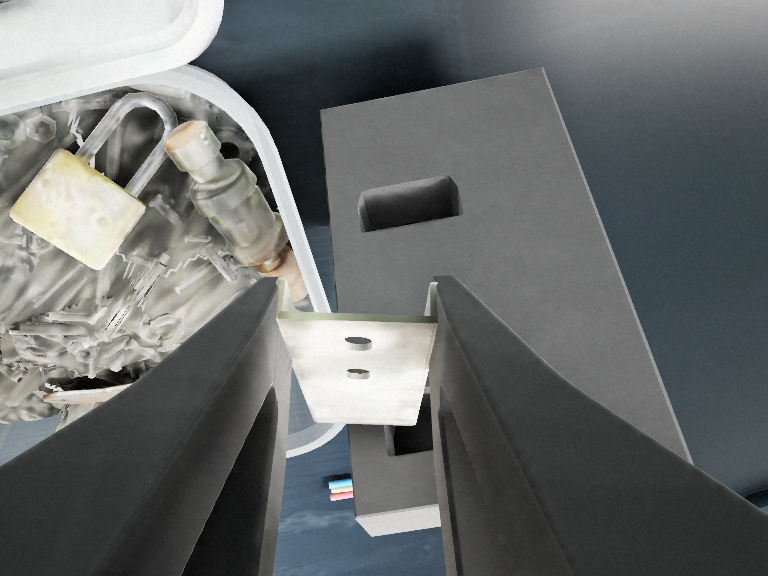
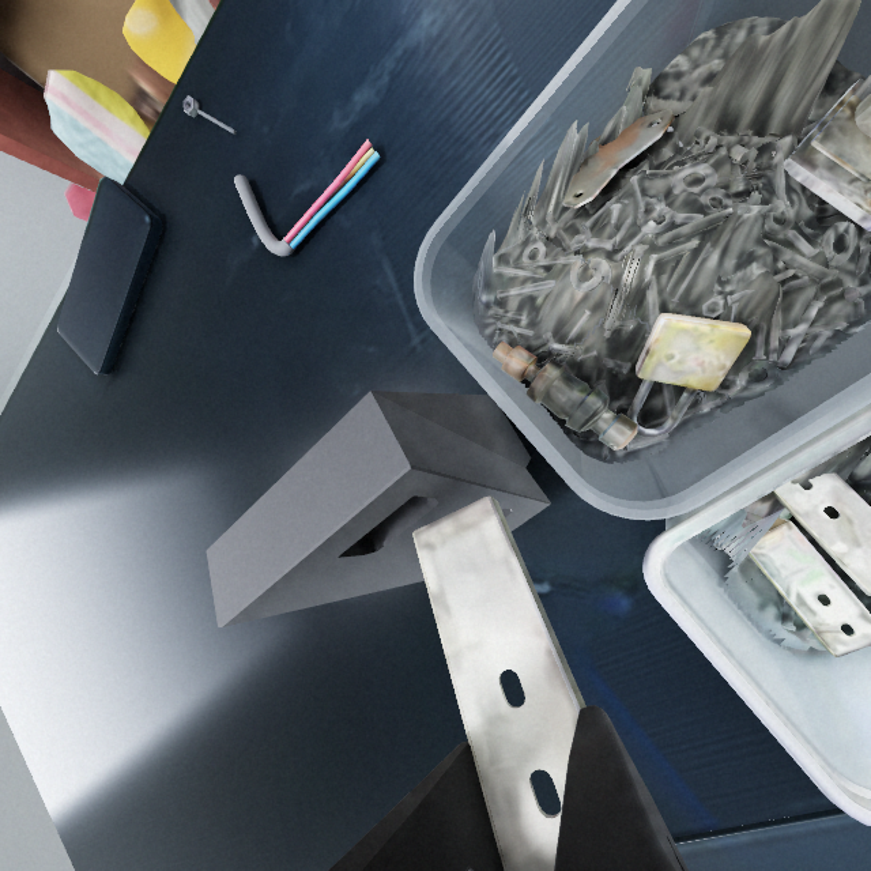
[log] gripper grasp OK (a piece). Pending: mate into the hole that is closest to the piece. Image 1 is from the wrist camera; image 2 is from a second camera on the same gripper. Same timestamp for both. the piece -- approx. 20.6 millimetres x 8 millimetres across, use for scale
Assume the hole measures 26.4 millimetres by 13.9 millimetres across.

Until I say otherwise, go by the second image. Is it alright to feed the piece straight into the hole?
Not yet. Tilt the piece's back end 10 deg right and 2 deg farther from the camera, pivoting on its leading end. Turn it 9 deg counterclockwise, as seen from its back end. Move the piece 15.0 mm left and 5.4 mm farther from the camera. Then guide it straight in.

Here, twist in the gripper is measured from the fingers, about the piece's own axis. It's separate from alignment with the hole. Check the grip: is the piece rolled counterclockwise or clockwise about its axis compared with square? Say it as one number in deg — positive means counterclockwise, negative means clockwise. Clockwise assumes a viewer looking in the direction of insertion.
-3
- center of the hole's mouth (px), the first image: [445, 414]
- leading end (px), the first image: [365, 405]
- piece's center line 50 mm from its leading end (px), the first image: [358, 307]
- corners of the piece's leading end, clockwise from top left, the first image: [316, 385], [416, 388], [415, 426], [313, 422]
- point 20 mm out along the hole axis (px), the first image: [439, 378]
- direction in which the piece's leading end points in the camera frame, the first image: [-0.01, 0.43, 0.90]
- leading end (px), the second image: [455, 516]
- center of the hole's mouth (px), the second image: [391, 528]
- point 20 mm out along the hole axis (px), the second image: [427, 606]
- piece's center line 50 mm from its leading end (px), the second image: [558, 809]
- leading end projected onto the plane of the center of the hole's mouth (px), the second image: [442, 492]
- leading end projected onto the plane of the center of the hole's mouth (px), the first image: [371, 416]
